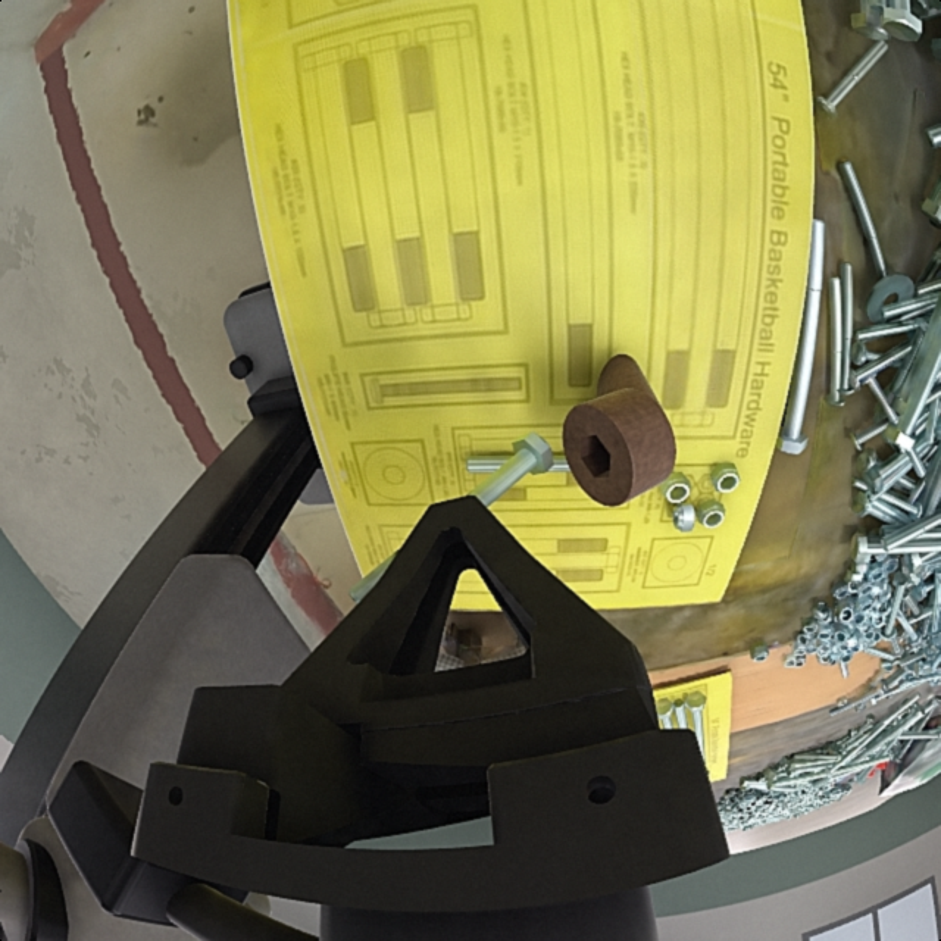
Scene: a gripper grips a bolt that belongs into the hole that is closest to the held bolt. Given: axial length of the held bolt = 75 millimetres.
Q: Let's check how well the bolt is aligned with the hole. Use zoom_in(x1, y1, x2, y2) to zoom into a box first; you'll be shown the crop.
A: zoom_in(390, 300, 650, 560)
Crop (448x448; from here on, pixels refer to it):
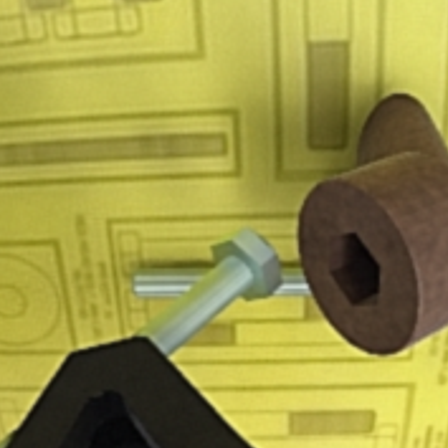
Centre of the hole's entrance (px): (353, 270)
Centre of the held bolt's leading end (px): (257, 256)
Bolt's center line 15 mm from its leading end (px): (203, 301)
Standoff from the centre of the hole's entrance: 13 mm
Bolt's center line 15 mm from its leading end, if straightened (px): (190, 282)
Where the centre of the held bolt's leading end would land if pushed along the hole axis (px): (310, 235)
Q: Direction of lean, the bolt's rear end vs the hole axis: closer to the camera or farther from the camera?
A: Closer
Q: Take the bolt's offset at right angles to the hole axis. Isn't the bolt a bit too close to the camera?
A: No
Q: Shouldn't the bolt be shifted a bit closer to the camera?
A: Yes
